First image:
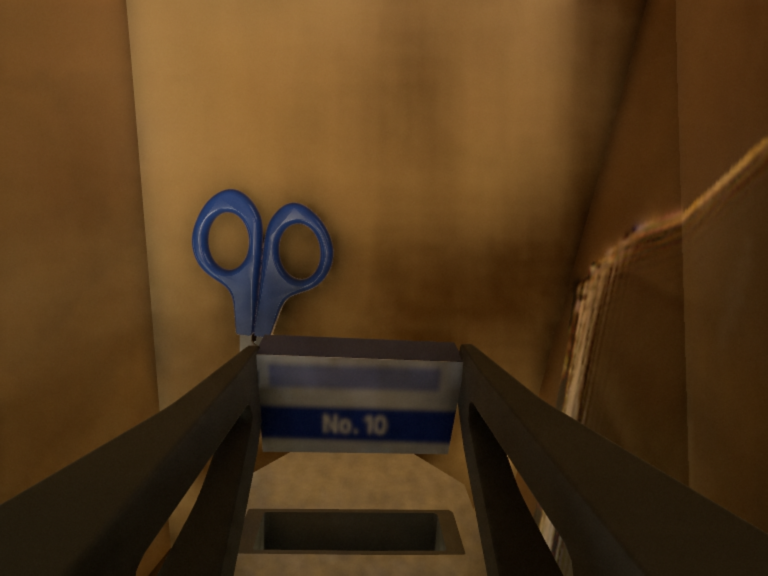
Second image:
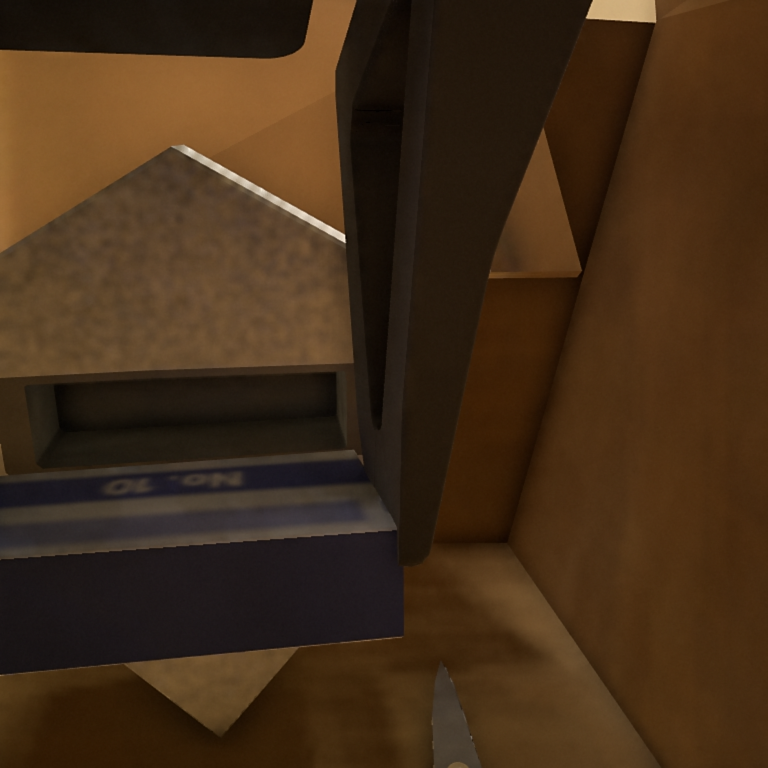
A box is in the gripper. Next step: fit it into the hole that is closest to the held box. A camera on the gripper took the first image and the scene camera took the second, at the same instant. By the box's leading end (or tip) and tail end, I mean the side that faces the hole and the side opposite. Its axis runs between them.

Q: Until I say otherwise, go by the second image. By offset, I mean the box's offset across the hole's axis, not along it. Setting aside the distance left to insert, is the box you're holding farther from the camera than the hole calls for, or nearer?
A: Farther

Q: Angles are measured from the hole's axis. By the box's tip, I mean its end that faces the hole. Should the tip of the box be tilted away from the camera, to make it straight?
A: No

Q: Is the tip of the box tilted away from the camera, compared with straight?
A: Yes

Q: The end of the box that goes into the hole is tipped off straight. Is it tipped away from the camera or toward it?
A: away
